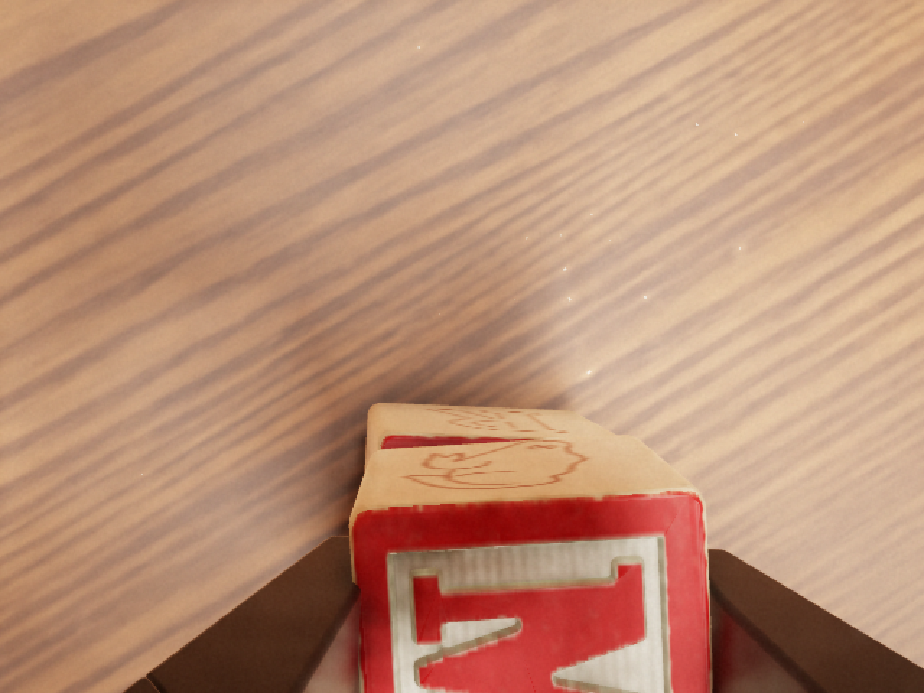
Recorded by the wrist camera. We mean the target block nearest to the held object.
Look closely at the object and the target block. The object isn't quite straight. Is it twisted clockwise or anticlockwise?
anticlockwise
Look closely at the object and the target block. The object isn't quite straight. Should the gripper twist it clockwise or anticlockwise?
clockwise
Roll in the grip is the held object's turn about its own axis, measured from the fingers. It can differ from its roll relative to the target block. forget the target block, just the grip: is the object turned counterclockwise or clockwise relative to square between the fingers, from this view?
counterclockwise
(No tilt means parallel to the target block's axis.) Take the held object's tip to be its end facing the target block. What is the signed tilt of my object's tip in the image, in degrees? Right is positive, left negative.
6°
